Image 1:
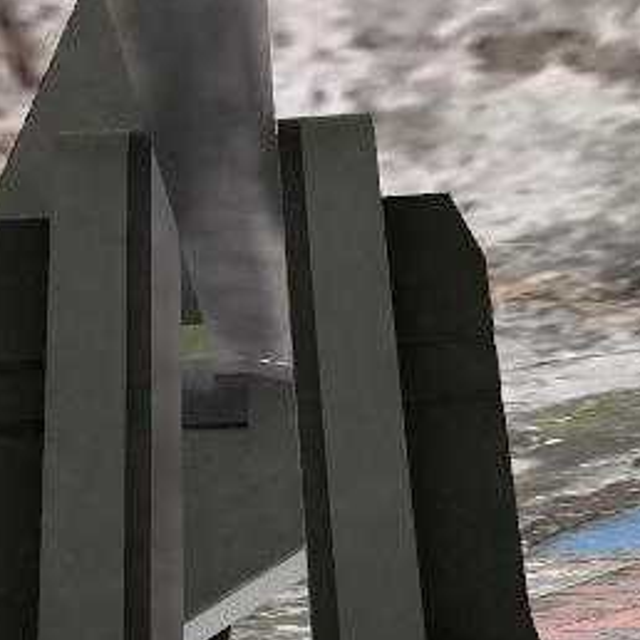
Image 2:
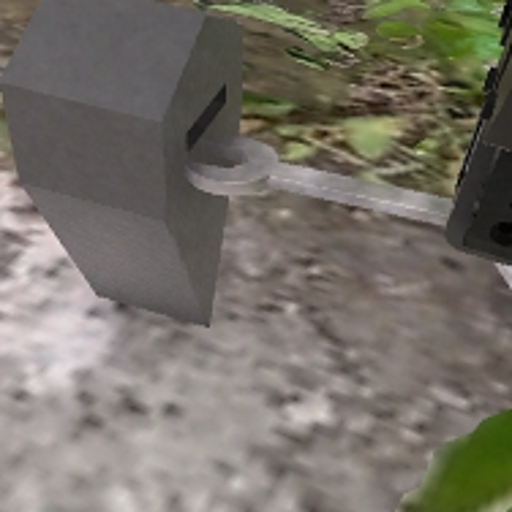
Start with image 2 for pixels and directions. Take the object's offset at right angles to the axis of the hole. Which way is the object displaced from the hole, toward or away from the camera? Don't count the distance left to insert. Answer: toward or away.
toward
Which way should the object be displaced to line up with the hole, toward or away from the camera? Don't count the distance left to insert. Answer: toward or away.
away
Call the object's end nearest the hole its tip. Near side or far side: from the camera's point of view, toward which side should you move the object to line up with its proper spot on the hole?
Far side
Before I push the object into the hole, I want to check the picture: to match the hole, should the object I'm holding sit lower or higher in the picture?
higher
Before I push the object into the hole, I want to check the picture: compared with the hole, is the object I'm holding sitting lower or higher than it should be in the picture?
lower
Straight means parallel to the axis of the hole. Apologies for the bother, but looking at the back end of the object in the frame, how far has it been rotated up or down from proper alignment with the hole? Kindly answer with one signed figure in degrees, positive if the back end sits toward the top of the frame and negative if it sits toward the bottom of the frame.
+2°
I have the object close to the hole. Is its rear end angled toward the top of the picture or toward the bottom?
Top
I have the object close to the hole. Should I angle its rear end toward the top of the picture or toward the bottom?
Bottom
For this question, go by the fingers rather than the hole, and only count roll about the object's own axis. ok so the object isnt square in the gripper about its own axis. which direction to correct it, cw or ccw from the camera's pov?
ccw
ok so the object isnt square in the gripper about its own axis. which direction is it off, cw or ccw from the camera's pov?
cw
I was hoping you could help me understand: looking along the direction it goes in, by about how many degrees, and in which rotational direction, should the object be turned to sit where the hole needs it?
8° counterclockwise
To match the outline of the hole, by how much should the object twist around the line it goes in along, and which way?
Anticlockwise, 8°.
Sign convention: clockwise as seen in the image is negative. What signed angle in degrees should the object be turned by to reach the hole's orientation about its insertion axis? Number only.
8
